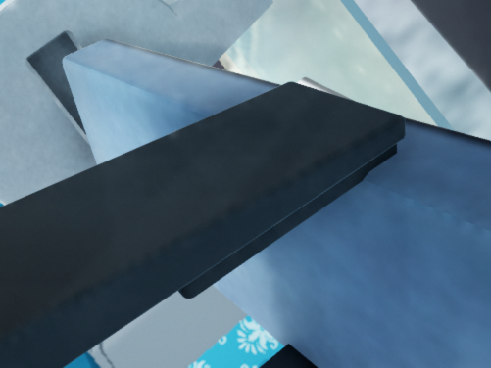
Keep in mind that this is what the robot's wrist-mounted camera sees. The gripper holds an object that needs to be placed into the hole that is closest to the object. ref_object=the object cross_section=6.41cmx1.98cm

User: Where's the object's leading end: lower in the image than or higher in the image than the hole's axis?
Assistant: Lower

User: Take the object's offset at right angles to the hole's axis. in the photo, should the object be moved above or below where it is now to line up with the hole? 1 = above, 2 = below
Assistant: 1

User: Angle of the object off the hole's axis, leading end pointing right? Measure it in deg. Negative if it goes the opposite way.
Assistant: -15

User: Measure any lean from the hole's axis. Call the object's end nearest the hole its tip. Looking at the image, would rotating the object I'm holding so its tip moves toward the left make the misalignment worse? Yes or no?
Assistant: Yes

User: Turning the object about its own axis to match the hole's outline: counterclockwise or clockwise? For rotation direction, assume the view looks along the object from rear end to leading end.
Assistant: Counterclockwise

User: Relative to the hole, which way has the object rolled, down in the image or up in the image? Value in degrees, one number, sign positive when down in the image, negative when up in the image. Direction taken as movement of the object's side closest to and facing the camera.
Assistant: -16

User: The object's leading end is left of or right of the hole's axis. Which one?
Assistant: Right

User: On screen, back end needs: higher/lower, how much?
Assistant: Higher, 2°

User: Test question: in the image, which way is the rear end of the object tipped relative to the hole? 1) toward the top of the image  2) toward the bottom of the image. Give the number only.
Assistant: 2
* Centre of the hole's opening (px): [94, 109]
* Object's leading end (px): [105, 119]
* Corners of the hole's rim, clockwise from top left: [22, 60], [68, 28], [157, 151], [118, 182]
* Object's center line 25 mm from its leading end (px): [139, 139]
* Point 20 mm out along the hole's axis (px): [105, 123]
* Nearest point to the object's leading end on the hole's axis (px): [98, 113]
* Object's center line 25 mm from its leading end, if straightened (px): [121, 140]
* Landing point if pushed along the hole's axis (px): [101, 115]
